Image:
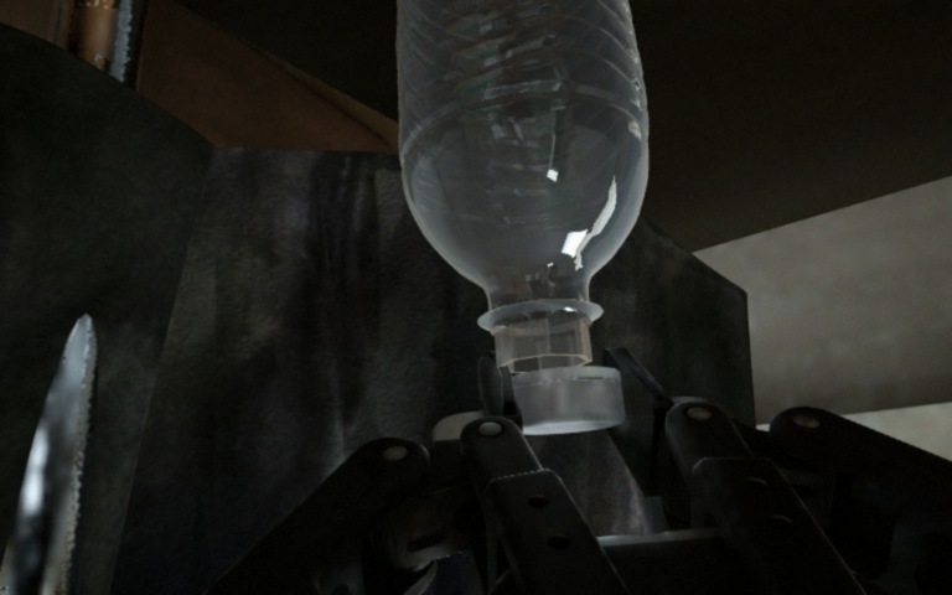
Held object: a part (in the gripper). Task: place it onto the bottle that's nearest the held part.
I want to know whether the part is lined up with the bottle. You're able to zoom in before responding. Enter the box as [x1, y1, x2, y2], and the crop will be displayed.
[450, 260, 670, 480]
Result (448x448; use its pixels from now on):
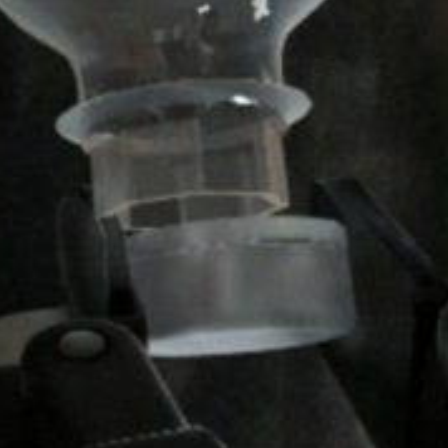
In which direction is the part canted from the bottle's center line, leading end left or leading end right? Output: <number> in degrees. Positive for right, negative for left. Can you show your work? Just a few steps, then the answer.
Leading end at (225, 240)
10 mm back along its center line: (234, 324)
If it were straight, that would be at (233, 324)
The difference has a component of 0.2 px right
At about 8.47 px/mm, that's 0.2 / 8.47 = 0.0 mm
Its back end leans asin(0.0 / 10) = 0° that way
=> 0
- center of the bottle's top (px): (193, 212)
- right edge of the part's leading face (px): (344, 229)
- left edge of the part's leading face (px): (107, 251)
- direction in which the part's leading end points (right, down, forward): [-0.07, -0.95, 0.31]
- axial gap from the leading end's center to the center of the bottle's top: 3.2 mm
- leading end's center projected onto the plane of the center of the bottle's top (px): (222, 214)
